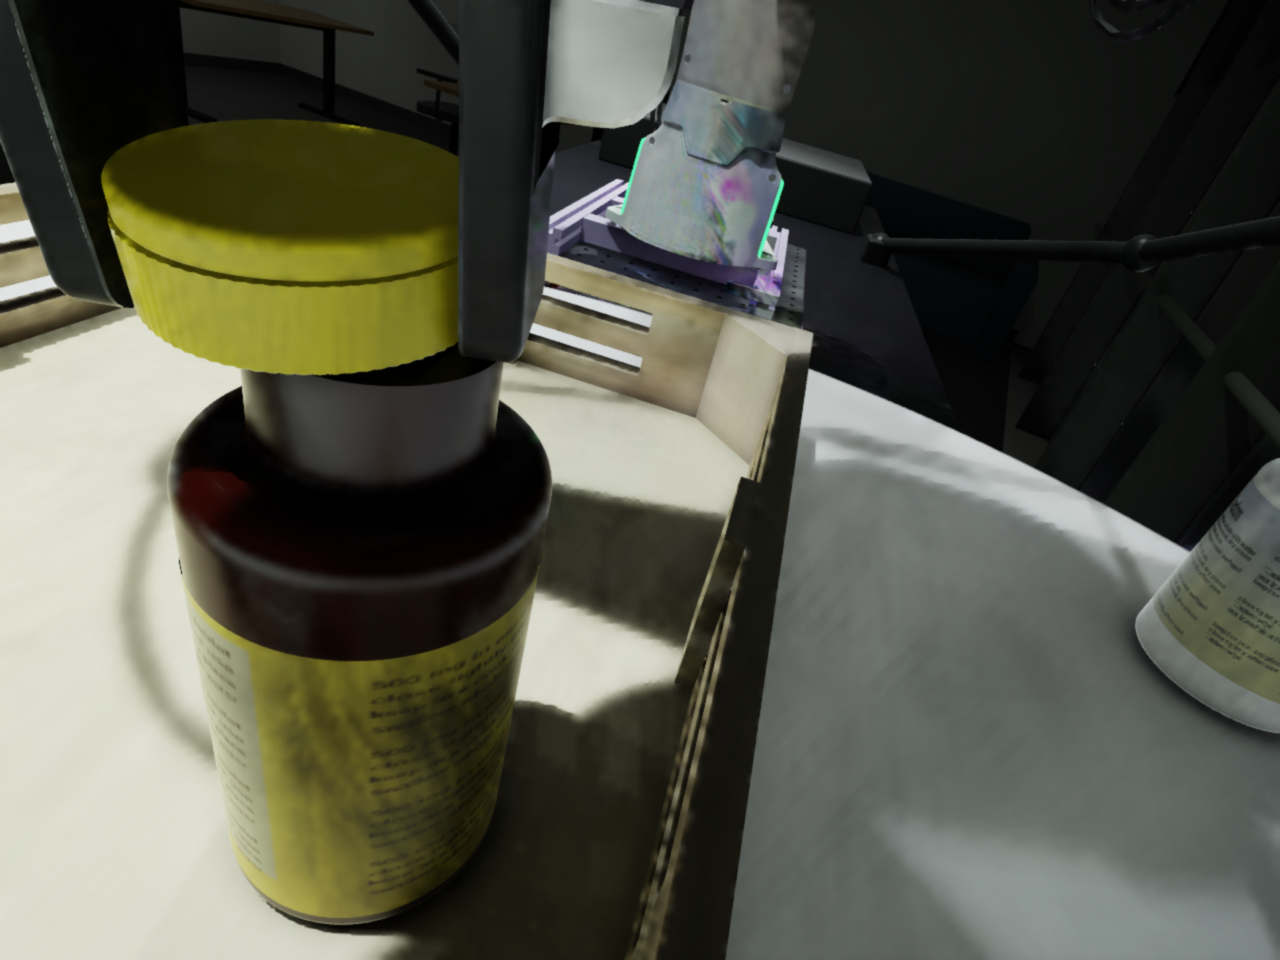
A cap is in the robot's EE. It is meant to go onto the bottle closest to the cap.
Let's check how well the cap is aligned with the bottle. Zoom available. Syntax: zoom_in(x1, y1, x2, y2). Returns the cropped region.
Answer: zoom_in(70, 0, 670, 600)
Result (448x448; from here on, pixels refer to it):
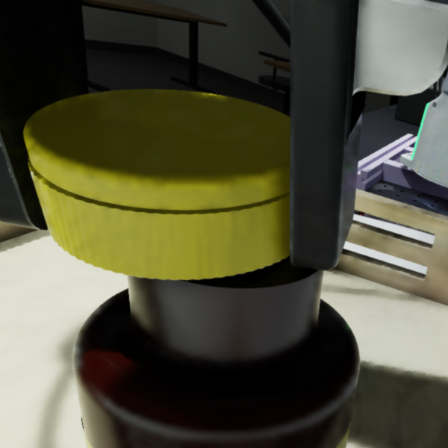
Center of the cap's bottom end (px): (191, 216)
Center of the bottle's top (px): (230, 243)
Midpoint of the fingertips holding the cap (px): (191, 230)
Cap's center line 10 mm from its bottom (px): (183, 155)
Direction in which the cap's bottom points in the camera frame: [-0.15, 0.76, 0.63]
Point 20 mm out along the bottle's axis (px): (232, 119)
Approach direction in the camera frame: [-0.22, 0.81, 0.54]
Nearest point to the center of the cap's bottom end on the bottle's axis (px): (231, 224)
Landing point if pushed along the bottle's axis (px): (192, 234)
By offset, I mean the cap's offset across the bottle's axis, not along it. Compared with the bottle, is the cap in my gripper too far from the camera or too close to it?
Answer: It's too far from the camera.
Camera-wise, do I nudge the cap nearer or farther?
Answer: nearer
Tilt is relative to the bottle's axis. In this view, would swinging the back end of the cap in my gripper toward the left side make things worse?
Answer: Yes
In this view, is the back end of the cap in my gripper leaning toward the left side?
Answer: Yes
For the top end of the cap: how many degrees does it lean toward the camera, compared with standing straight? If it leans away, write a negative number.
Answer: +5°
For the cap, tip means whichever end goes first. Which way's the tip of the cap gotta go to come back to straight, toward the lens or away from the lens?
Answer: Toward
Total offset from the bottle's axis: 6.5 mm
